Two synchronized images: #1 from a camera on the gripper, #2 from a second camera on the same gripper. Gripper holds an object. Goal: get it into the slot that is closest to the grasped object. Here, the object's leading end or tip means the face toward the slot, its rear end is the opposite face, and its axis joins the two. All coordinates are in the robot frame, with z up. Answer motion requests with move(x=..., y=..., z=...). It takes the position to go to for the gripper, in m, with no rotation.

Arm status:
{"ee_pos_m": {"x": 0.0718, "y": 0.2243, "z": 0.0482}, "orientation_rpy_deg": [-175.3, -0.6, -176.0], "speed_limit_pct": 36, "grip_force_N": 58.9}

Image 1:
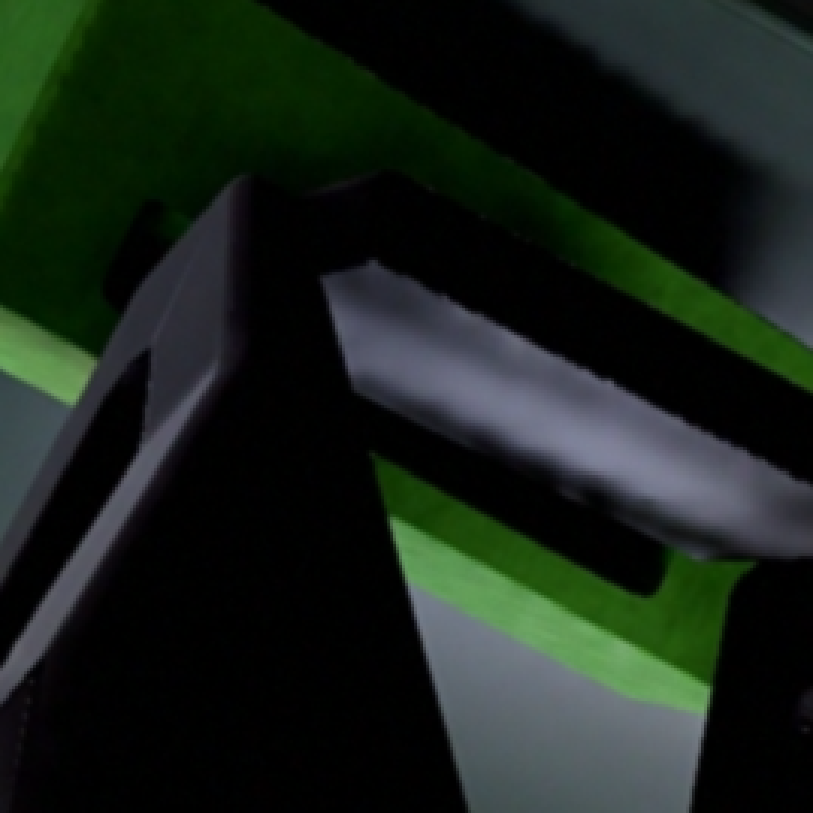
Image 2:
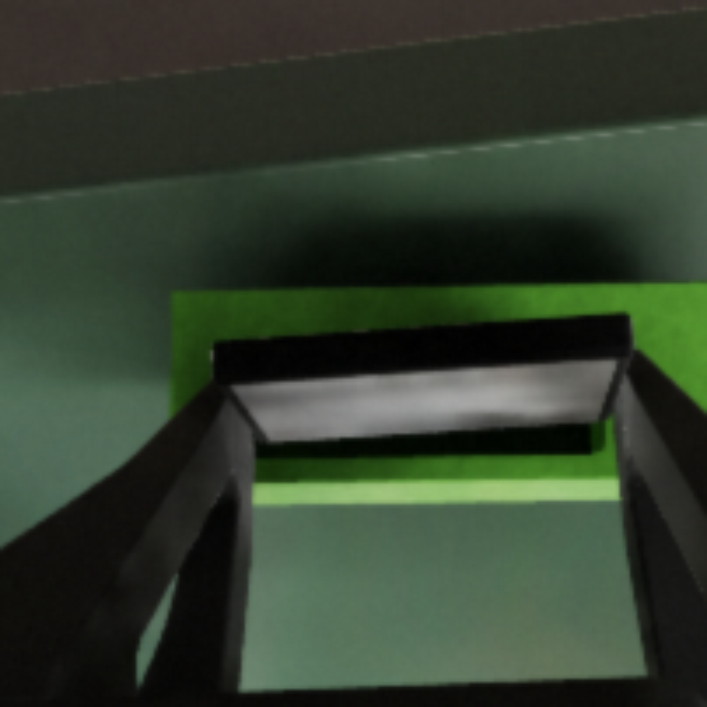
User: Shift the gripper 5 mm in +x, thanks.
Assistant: move(x=0.0768, y=0.2243, z=0.0482)
